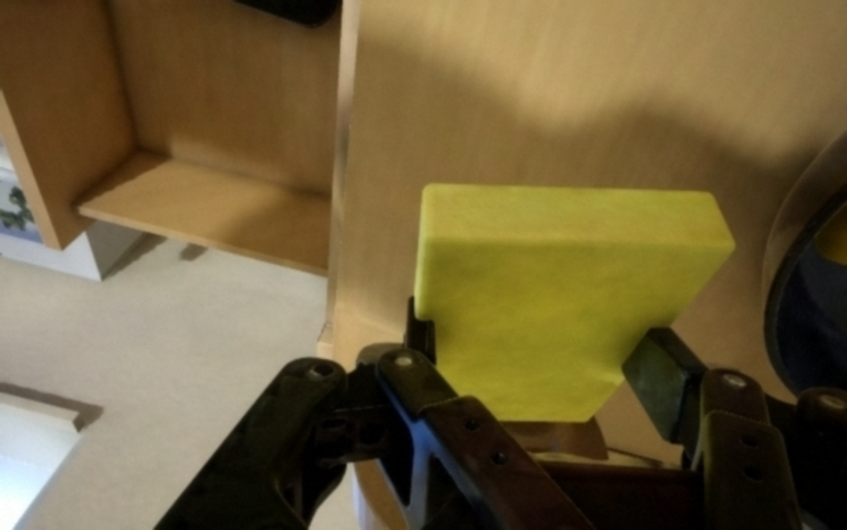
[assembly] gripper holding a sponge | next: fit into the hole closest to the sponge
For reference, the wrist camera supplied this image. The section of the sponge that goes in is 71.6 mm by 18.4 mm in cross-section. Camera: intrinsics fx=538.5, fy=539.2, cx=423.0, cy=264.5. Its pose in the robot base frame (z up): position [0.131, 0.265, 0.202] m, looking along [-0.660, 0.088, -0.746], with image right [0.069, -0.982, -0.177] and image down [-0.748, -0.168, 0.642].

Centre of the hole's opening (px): (480, 438)
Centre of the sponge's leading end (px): (496, 400)
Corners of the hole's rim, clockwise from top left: (408, 404), (558, 436), (558, 474), (399, 440)
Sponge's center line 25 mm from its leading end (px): (508, 373)
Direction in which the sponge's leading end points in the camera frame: [-0.05, 0.59, 0.81]
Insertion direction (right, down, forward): [-0.07, 0.75, 0.66]
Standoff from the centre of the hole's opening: 42.0 mm
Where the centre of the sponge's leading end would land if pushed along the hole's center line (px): (481, 454)
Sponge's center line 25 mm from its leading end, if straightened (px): (507, 361)
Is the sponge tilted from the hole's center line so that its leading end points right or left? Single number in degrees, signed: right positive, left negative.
-3
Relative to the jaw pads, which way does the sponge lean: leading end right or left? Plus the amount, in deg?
1° left
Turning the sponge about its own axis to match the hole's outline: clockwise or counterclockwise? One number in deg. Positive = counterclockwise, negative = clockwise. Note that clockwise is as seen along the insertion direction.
-12
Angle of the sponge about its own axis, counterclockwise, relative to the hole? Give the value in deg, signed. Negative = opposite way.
+12
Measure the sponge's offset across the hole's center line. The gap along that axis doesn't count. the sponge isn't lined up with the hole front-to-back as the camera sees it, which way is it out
forward, toward the camera
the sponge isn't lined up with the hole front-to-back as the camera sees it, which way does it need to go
back, away from the camera
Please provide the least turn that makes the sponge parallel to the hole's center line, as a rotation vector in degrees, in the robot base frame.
[0, 12, 1]
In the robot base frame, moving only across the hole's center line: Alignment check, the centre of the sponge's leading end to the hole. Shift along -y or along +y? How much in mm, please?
1.5 mm +y
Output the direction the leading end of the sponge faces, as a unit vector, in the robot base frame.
[-0.98, 0.02, -0.22]
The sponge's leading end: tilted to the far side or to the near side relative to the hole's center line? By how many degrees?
12° to the far side
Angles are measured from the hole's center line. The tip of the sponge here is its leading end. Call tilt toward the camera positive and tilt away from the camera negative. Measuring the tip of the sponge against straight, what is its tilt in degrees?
-12°
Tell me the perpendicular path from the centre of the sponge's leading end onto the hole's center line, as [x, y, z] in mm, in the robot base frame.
[0.0, 1.5, -8.3]
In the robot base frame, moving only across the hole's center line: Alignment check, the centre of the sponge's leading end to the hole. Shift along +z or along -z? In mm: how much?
8.3 mm -z
